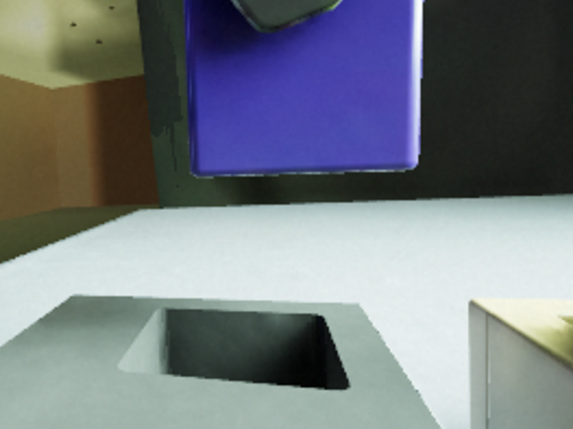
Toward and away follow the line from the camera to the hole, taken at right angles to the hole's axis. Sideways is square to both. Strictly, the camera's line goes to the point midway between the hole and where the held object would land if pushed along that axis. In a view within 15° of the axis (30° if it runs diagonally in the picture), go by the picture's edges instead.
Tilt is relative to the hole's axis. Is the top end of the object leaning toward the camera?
Yes
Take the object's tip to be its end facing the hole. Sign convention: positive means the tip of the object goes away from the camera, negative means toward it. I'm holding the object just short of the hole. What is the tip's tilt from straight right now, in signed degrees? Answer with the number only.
3.1
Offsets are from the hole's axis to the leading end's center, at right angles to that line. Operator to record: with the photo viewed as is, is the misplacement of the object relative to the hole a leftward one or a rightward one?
Rightward
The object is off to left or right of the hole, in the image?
Right
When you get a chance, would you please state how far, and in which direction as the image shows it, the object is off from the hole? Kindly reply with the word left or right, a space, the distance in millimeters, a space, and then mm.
right 10.3 mm
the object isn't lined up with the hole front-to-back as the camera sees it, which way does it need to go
forward, toward the camera
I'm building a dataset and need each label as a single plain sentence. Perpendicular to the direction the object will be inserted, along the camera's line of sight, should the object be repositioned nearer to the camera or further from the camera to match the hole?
It should be repositioned nearer to the camera.
